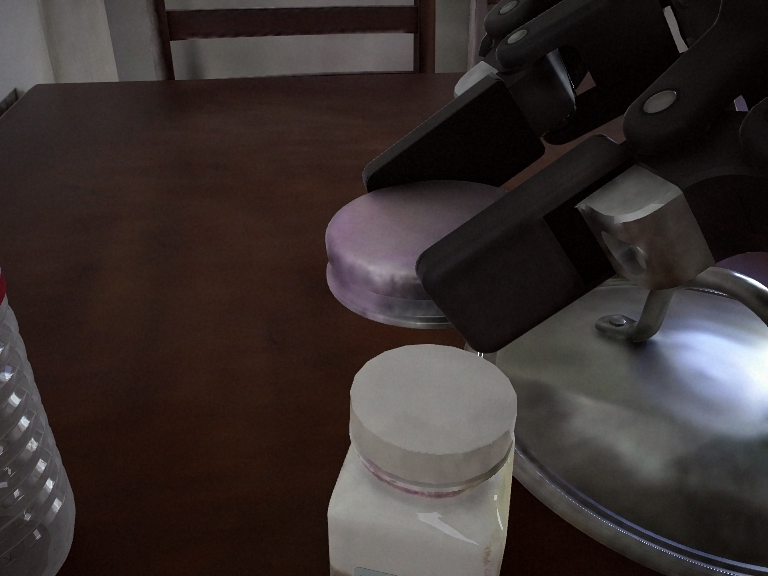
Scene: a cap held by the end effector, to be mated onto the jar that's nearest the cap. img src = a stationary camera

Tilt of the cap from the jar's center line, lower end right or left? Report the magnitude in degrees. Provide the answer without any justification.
right, 6°
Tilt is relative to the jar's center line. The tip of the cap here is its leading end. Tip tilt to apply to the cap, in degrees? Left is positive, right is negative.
+6°
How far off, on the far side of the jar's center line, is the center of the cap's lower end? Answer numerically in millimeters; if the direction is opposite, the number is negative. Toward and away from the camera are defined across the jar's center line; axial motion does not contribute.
-1
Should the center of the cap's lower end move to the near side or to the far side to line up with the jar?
far side
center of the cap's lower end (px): [435, 268]
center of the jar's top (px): [433, 393]
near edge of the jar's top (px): [429, 454]
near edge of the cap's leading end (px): [429, 330]
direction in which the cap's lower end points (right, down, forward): [0.07, 0.86, 0.51]
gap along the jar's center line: 34 mm
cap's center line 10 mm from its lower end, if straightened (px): [438, 223]
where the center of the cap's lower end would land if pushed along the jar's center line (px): [425, 395]
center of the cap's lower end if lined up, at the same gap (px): [443, 266]
